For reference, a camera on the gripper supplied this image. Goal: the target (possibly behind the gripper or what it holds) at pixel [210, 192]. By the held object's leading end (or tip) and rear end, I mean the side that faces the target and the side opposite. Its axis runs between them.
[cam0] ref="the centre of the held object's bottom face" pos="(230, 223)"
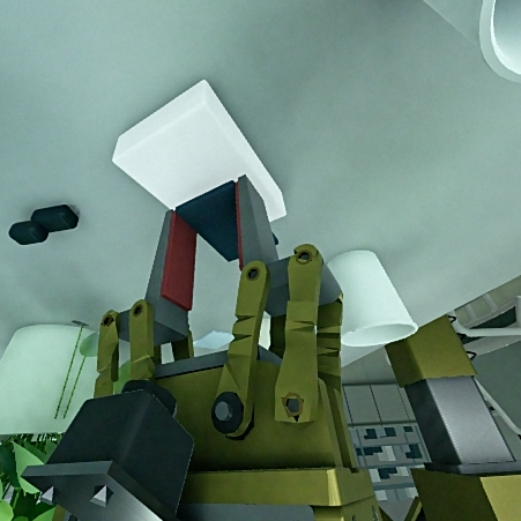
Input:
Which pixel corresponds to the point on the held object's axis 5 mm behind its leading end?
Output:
(230, 229)
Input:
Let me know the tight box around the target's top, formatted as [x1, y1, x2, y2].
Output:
[110, 101, 287, 245]
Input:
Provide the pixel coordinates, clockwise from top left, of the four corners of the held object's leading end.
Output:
(174, 206), (232, 178), (278, 239), (228, 257)
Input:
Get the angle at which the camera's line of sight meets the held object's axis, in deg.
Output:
48°
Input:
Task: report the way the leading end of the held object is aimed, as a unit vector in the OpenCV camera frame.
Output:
[-0.02, -0.76, 0.65]
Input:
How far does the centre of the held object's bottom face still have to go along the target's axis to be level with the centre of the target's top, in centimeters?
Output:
2.02 cm
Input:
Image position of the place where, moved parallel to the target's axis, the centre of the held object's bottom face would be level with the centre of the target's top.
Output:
(228, 200)
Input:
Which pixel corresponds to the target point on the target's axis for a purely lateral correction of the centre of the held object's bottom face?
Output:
(210, 215)
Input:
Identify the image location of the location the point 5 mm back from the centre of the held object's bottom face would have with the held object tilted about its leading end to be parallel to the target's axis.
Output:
(230, 230)
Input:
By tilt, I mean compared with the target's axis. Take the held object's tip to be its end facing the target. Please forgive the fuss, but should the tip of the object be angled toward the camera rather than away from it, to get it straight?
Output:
Yes
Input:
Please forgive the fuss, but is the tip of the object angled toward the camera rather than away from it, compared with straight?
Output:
No
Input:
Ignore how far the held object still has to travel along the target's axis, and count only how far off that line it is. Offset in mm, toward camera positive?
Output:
-8.6 mm
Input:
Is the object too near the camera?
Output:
No
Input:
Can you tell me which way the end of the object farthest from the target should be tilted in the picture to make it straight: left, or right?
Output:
Right
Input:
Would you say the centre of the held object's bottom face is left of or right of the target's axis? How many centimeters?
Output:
right, 1.21 cm
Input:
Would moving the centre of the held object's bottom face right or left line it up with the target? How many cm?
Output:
left, 1.21 cm
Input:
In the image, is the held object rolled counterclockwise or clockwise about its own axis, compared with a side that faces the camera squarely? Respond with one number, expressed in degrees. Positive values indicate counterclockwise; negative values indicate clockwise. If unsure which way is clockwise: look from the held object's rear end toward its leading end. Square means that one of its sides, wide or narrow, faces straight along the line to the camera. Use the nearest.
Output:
29
